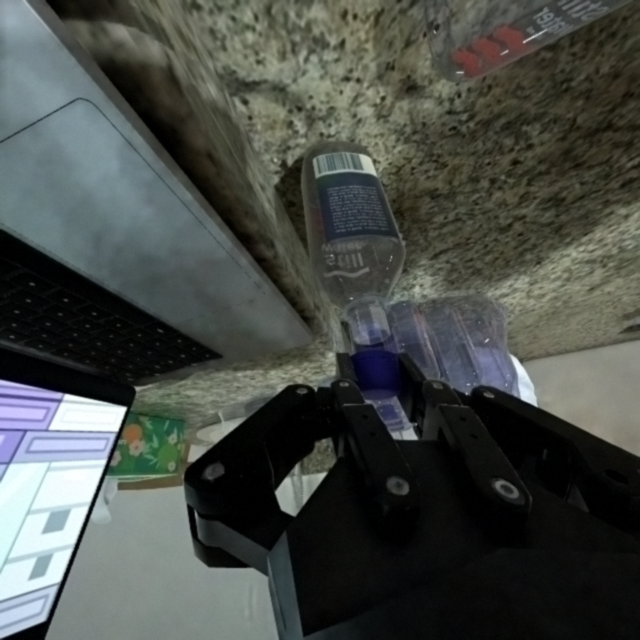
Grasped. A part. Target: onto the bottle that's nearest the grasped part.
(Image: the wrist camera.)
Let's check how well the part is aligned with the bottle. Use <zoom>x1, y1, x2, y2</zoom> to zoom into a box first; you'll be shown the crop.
<zoom>320, 300, 440, 420</zoom>
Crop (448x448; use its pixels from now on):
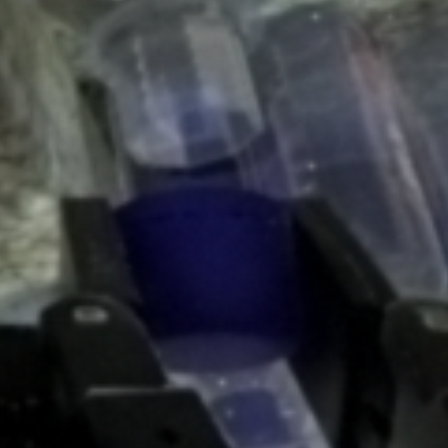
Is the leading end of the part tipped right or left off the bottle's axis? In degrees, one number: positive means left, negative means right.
-6.4
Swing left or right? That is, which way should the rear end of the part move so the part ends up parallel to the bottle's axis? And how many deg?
6.4° right
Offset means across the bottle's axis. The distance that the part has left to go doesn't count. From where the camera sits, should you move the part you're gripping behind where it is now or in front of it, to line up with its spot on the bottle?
Behind
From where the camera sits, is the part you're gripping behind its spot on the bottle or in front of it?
In front
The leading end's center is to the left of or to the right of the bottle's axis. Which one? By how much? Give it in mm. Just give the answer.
3.0 mm left
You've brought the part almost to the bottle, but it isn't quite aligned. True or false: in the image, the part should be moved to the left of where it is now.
False
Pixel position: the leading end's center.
x=194, y=223
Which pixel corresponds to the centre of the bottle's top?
x=194, y=137
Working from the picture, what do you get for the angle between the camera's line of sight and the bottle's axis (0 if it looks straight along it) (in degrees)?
64.8
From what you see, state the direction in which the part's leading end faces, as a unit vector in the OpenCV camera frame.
[0.00, -0.86, 0.50]
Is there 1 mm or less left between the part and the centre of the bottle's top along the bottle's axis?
no
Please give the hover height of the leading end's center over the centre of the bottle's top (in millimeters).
17.0
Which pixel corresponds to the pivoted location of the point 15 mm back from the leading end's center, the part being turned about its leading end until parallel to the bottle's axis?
x=214, y=316
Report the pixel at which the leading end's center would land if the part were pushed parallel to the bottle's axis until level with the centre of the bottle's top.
x=173, y=127
